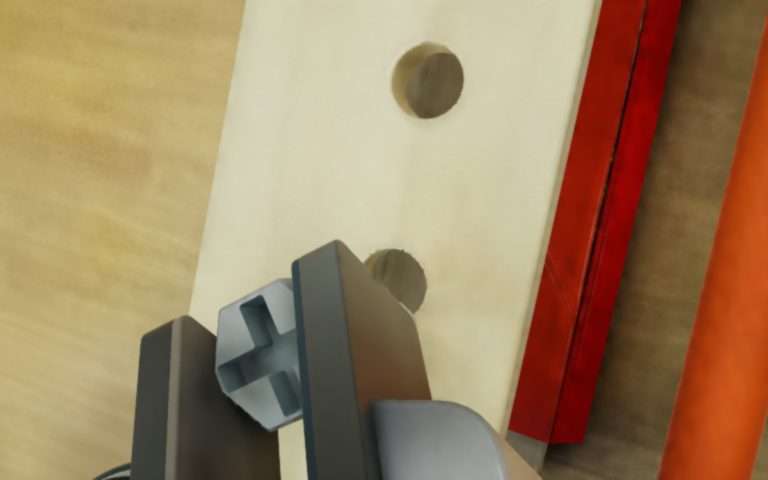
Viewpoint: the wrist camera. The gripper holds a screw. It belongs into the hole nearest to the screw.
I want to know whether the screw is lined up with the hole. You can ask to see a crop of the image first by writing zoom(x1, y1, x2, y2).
zoom(320, 250, 550, 480)
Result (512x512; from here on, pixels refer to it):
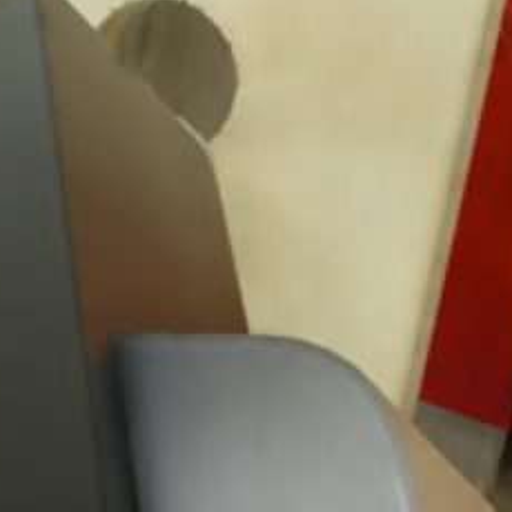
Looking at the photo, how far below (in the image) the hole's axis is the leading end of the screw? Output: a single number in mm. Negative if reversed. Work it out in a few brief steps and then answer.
Leading end at [176, 169], hole at [156, 78]
Gap along the axis ≈ 7.7 mm
Pushed straight in, it lands at [203, 158]
Its miss has a component of 90.1 px toward the bottom of the picture
Scale that way ≈ 11.45 px/mm
Offset = 90.1 / 11.45 = 7.9 mm
=> +7.9
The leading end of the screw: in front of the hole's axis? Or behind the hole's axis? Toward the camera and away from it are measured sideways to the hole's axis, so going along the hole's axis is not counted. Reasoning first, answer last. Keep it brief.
Leading end at [176, 169], hole at [156, 78]
Gap along the axis ≈ 7.7 mm
Pushed straight in, it lands at [203, 158]
Its miss has a component of 19.5 px toward the viewer
Scale that way ≈ 10.82 px/mm
Offset = 19.5 / 10.82 = 1.8 mm
=> in front
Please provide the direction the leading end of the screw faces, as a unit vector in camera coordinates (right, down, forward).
[0.33, 0.03, 0.94]
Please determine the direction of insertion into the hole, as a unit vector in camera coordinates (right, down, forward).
[0.32, -0.03, 0.95]
